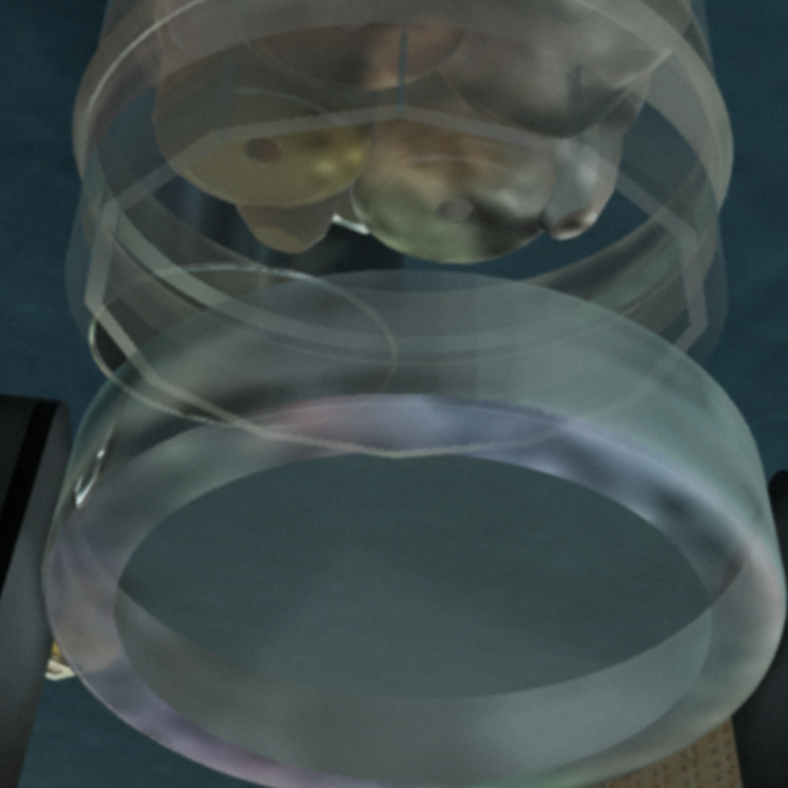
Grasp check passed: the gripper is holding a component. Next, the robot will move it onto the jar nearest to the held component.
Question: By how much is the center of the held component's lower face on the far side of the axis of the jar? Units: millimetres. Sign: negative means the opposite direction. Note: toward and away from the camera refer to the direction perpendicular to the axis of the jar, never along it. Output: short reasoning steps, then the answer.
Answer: Leading end at [416, 520], jar at [388, 317]
Gap along the axis ≈ 11.9 mm
Pushed straight on, it lands at [418, 392]
Its miss has a component of 74.3 px away from the camera
Scale that way ≈ 6.34 px/mm
Offset = 74.3 / 6.34 = 11.7 mm
Answer: 11.7
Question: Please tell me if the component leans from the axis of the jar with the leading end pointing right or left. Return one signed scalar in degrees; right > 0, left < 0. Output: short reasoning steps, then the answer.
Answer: Leading end at [416, 520]
10 mm back along its center line: [412, 629]
If it were straight, that would be at [414, 642]
The difference has a component of 2.7 px left
At about 13.16 px/mm, that's 2.7 / 13.16 = 0.2 mm
Its back end leans asin(0.2 / 10) = 1° that way, so its leading end points right
Answer: 1
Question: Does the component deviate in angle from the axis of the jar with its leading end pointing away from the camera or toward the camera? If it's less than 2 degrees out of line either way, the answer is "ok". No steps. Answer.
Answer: away
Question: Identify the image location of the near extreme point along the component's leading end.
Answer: [428, 269]
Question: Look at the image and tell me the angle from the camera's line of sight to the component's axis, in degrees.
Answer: 54
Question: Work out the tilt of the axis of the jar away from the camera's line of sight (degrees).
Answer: 57
